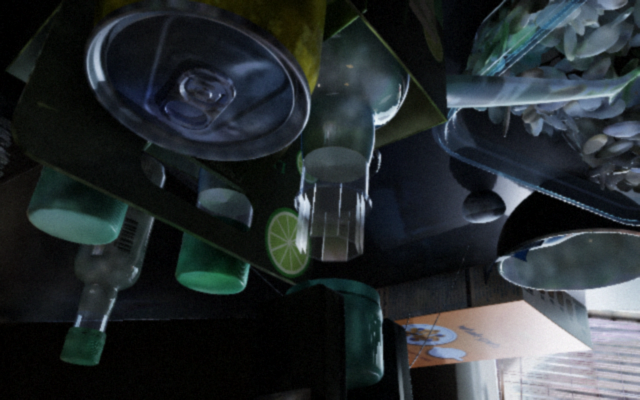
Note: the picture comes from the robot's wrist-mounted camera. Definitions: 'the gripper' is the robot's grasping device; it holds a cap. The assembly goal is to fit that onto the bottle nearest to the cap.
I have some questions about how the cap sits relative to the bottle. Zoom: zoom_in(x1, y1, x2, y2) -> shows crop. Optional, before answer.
zoom_in(240, 140, 440, 340)
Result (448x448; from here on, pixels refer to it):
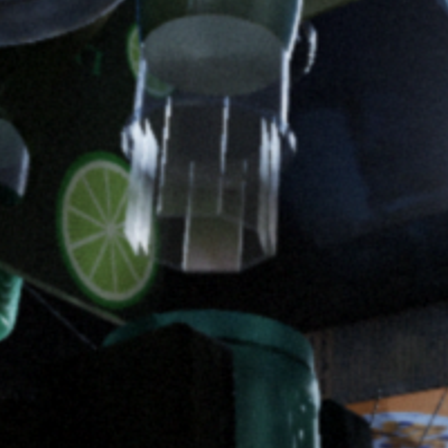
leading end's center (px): (206, 352)
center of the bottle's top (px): (200, 243)
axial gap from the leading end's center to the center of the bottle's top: 18 mm
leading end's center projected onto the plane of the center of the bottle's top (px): (216, 212)
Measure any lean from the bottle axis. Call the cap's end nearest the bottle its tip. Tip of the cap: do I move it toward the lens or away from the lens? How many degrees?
Toward the lens, 3°
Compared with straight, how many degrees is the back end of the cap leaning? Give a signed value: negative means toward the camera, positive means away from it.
-3°
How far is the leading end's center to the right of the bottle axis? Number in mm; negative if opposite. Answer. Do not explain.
2
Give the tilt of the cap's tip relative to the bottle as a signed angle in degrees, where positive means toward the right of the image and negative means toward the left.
-3°
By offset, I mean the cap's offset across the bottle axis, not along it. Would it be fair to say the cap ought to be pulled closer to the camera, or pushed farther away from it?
pushed
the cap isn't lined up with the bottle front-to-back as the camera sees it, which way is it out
forward, toward the camera
